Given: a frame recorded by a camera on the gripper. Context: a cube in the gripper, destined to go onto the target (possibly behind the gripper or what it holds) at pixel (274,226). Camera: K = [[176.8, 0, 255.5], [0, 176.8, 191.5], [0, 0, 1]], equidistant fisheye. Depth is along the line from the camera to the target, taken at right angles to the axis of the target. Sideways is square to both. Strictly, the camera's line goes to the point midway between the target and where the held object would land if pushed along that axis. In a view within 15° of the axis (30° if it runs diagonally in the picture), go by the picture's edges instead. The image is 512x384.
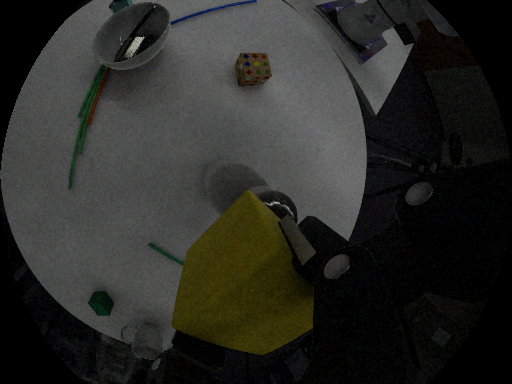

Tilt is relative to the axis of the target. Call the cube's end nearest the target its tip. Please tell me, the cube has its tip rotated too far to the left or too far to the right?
Too far to the right.
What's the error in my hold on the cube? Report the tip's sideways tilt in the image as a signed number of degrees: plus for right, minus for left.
9°
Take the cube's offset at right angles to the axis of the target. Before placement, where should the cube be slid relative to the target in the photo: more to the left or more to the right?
It should be slid more to the right.
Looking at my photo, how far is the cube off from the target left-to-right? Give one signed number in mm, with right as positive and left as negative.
-20.8 mm
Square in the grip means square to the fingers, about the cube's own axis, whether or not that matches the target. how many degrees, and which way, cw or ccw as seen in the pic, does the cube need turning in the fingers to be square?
2° cw
